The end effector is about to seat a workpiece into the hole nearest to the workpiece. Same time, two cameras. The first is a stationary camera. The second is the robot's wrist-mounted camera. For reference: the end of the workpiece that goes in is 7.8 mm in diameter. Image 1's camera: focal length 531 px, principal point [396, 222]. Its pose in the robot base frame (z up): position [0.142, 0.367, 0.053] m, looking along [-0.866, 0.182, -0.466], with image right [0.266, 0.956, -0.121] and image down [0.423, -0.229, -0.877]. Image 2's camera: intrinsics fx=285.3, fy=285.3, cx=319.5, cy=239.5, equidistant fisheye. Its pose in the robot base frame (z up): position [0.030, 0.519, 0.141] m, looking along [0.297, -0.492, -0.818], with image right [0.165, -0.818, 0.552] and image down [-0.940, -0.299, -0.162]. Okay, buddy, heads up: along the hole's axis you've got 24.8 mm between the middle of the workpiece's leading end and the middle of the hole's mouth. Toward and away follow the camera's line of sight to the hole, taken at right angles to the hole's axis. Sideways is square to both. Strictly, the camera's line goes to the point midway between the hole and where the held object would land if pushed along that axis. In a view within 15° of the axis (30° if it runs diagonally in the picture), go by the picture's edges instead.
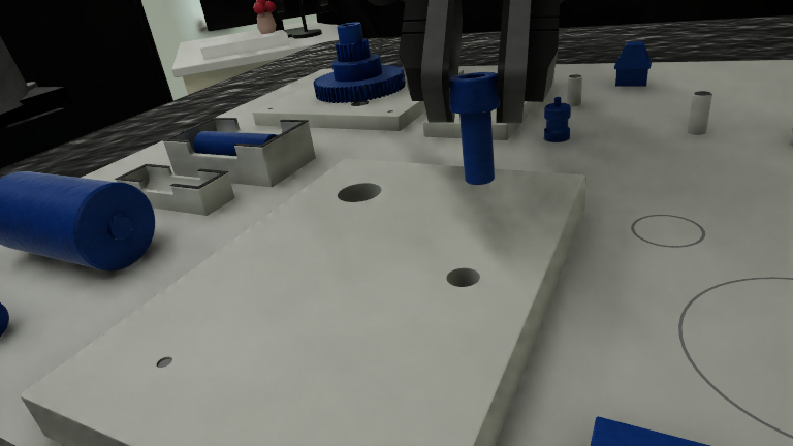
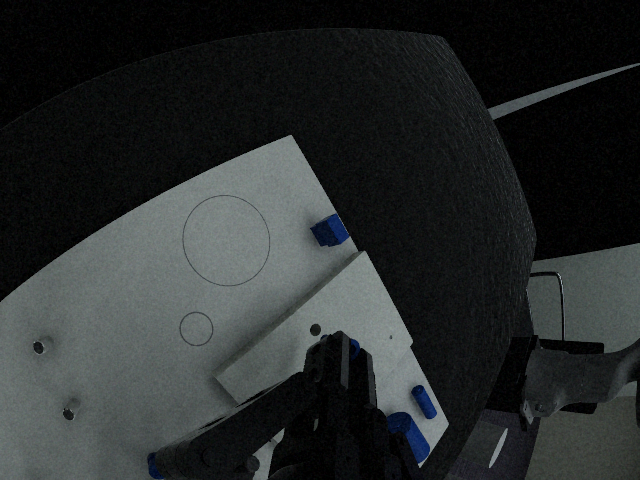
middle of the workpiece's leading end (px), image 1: [479, 180]
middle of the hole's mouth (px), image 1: [463, 276]
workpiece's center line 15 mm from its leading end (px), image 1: [475, 123]
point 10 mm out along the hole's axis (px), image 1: [460, 245]
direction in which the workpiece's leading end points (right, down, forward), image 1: [0.12, 0.92, 0.38]
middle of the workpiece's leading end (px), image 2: [324, 340]
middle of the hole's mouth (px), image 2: [315, 329]
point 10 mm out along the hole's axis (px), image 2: [323, 331]
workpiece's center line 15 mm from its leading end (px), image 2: [338, 345]
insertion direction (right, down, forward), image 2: [-0.55, 0.16, 0.82]
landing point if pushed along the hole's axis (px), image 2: [304, 335]
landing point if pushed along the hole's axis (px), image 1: [484, 260]

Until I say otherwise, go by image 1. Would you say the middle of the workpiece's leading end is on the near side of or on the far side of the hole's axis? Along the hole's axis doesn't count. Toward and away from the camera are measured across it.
far side

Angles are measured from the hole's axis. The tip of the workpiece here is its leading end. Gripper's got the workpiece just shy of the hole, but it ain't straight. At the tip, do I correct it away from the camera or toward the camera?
Away

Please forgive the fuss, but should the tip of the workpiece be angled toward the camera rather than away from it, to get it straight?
No

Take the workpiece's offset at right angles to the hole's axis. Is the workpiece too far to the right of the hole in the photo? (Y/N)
Y

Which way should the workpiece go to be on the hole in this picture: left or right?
left

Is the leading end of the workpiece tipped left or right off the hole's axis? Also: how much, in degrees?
1 deg right
